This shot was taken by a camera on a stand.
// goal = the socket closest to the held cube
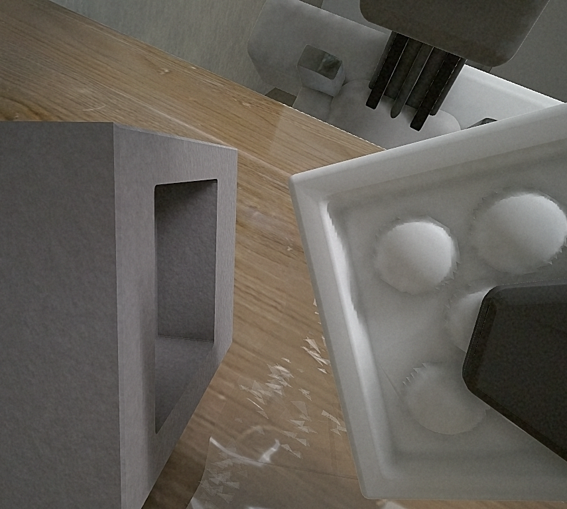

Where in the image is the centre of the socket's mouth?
[191, 285]

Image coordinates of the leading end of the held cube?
[344, 297]

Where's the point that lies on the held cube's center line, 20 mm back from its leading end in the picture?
[449, 281]

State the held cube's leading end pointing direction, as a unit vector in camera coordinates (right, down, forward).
[-0.91, 0.19, 0.38]

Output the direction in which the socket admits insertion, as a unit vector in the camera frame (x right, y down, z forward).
[-0.98, -0.06, 0.19]

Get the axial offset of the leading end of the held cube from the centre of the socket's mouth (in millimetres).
38.0

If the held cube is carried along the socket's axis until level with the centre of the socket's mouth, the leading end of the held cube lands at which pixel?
[169, 283]

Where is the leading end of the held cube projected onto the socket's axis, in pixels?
[340, 297]

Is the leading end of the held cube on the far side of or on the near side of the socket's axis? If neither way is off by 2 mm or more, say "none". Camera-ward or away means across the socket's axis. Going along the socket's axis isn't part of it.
near side

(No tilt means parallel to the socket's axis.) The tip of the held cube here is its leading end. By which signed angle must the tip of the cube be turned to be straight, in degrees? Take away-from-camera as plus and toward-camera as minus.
-13°

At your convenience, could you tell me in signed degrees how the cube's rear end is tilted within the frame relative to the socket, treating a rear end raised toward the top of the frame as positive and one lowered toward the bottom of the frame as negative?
+13°

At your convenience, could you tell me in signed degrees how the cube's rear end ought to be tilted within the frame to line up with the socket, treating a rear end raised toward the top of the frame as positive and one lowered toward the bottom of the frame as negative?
-13°

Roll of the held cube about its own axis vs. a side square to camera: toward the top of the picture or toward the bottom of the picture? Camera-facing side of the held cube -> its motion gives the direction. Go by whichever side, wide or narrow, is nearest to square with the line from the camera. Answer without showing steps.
down

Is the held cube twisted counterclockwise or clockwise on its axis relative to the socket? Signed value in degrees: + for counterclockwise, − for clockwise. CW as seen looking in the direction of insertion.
1
